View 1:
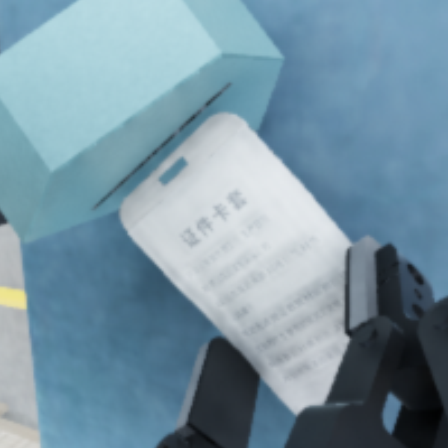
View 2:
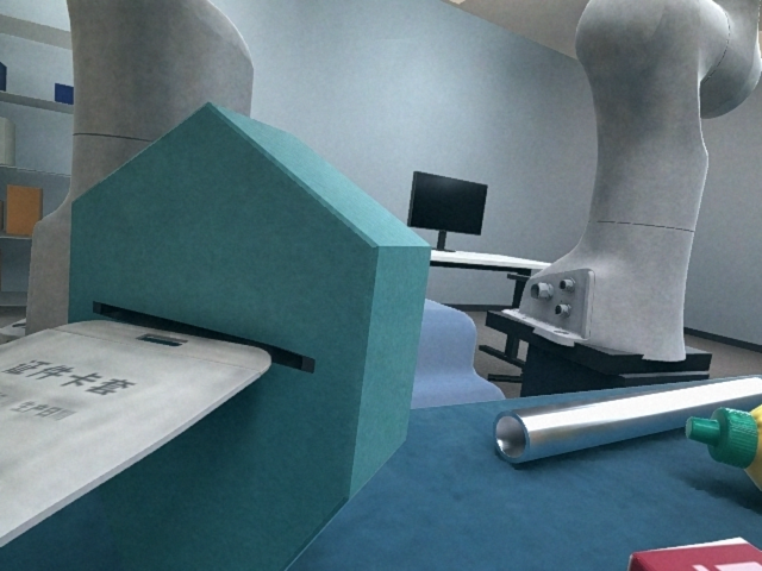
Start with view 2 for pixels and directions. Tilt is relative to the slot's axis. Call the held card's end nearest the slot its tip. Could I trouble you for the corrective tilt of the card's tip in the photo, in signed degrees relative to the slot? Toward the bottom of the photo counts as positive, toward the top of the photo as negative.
+11°
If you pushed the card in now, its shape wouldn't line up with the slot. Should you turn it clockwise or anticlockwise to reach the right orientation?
Turn it clockwise.
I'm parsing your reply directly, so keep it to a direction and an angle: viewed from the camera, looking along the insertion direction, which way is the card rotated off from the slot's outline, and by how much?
counterclockwise 4°
